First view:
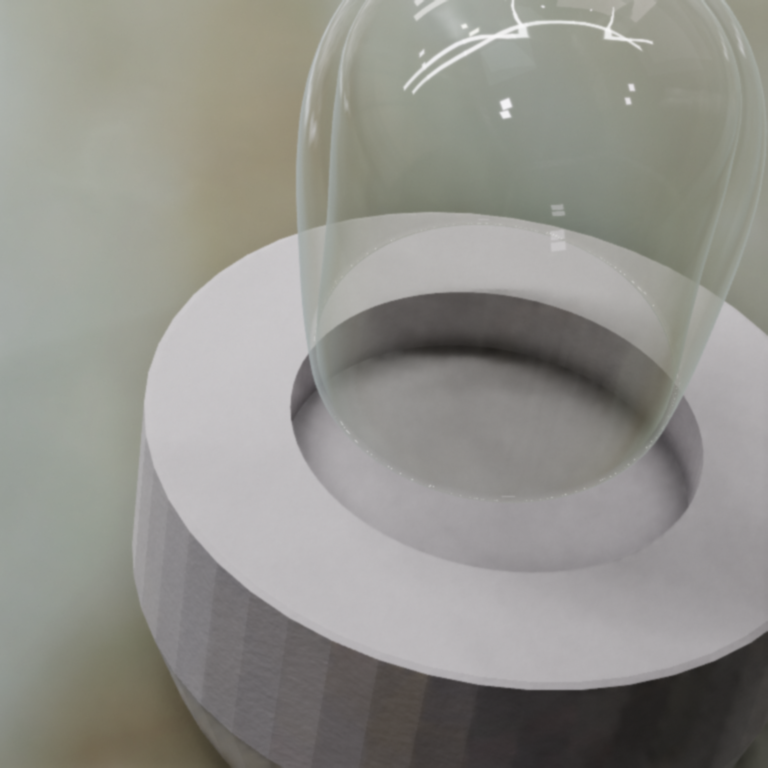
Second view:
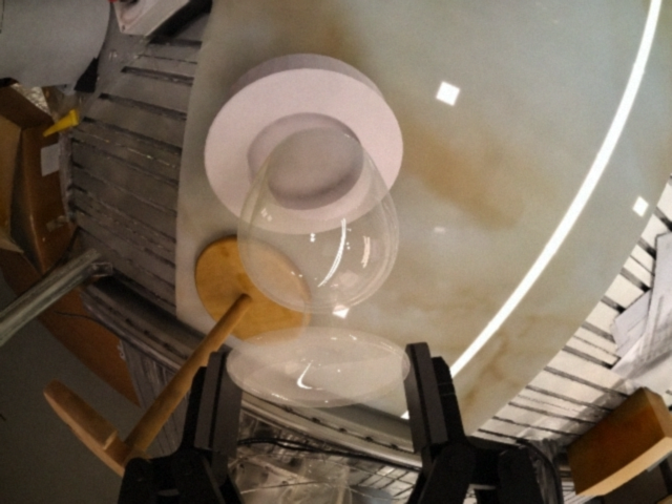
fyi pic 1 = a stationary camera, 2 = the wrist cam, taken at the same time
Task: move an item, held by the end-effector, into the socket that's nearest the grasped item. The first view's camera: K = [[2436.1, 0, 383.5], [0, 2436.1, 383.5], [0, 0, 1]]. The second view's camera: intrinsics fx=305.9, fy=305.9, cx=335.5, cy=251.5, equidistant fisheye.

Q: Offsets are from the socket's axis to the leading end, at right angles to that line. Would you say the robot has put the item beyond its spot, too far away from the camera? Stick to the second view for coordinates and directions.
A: Yes
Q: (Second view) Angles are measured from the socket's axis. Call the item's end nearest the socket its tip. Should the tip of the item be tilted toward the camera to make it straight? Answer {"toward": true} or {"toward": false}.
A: {"toward": true}
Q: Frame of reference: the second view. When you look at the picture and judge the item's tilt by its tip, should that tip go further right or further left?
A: The tip should go further left.
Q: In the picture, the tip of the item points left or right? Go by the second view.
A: right
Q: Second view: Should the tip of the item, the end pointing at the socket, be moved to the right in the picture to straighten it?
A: No
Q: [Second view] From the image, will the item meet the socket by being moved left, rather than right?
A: Yes
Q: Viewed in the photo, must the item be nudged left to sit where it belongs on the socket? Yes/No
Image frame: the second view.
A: Yes
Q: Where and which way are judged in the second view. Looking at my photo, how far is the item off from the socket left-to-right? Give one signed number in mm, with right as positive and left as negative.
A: +8.3 mm
